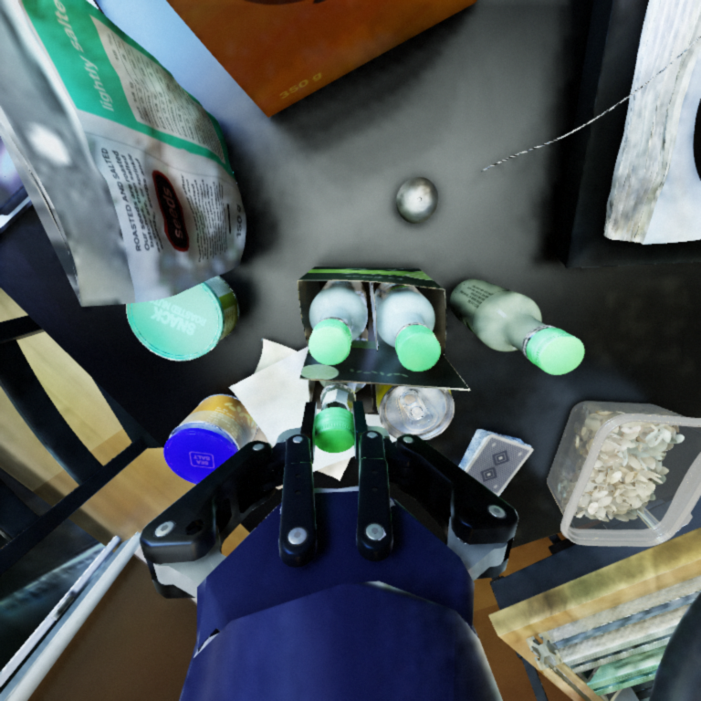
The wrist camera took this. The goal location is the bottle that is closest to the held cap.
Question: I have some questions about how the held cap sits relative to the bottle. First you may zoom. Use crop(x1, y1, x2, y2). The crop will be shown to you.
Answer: crop(270, 370, 370, 470)
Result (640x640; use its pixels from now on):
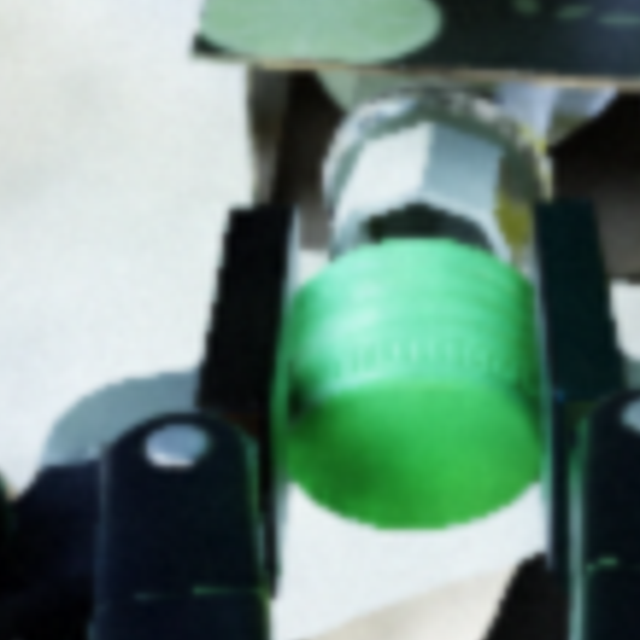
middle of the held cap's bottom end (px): [416, 314]
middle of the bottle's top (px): [422, 272]
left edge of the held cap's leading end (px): [287, 308]
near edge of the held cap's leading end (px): [436, 229]
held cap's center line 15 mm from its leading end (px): [417, 441]
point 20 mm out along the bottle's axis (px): [401, 391]
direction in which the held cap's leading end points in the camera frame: [-0.05, -0.61, 0.79]
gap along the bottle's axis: 8 mm
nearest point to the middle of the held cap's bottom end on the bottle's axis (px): [414, 314]
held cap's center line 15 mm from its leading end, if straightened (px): [400, 408]
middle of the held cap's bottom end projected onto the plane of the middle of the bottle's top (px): [423, 272]
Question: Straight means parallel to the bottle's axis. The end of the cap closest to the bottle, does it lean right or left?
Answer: It leans left.
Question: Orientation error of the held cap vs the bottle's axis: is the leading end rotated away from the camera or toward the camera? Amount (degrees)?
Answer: toward, 15 degrees
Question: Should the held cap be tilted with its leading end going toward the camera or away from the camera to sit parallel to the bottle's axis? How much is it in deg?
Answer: away, 15 degrees
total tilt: 17 degrees
